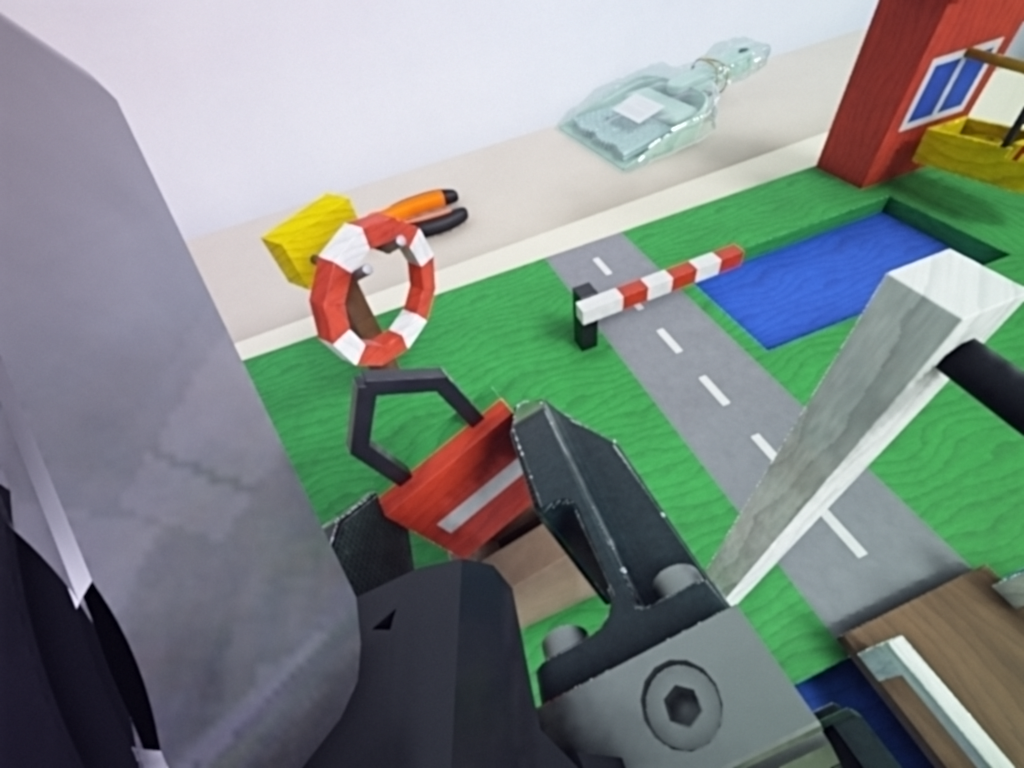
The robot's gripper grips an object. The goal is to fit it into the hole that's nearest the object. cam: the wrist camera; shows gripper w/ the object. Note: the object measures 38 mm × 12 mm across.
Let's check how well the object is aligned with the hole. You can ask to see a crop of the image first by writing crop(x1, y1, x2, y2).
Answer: crop(220, 260, 640, 680)
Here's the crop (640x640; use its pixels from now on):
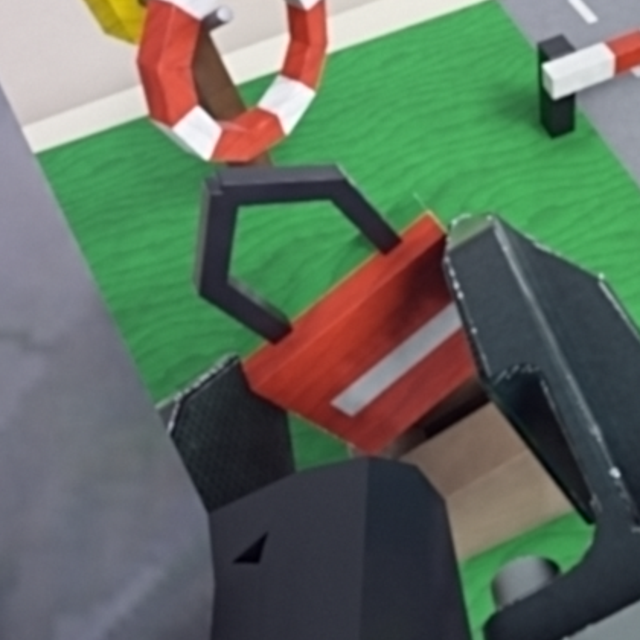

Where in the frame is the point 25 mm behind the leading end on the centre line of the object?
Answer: [374, 319]

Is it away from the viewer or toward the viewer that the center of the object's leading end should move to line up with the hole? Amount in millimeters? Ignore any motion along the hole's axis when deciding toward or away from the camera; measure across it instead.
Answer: away, 0.8 mm

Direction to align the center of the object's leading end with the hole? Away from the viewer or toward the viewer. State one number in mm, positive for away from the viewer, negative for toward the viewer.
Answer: 0.8

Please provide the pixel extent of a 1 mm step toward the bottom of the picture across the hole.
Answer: 4.8

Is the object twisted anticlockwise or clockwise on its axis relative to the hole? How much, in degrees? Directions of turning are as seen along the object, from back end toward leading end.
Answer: anticlockwise, 11 degrees

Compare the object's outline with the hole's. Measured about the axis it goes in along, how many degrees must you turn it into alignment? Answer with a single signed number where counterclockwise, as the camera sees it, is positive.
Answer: -11 degrees

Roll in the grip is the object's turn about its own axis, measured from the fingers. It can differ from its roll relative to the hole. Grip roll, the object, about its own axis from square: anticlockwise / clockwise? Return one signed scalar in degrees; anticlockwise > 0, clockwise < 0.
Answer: 12

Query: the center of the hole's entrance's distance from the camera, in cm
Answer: 15.2 cm

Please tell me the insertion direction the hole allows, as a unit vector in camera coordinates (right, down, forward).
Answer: [0.45, 0.48, 0.75]

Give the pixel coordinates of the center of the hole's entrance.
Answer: [458, 387]

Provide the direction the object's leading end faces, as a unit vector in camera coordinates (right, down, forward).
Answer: [0.40, 0.55, 0.73]

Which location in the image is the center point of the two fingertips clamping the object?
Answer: [366, 293]

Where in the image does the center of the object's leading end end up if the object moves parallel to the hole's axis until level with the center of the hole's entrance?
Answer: [461, 387]

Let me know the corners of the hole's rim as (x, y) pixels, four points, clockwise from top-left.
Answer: [374, 405], [522, 313], [550, 366], [392, 462]

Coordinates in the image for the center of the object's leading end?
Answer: [434, 371]

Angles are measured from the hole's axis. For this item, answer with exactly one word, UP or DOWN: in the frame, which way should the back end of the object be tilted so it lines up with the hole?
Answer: DOWN

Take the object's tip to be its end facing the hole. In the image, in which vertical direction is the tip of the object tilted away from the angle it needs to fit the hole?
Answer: Down
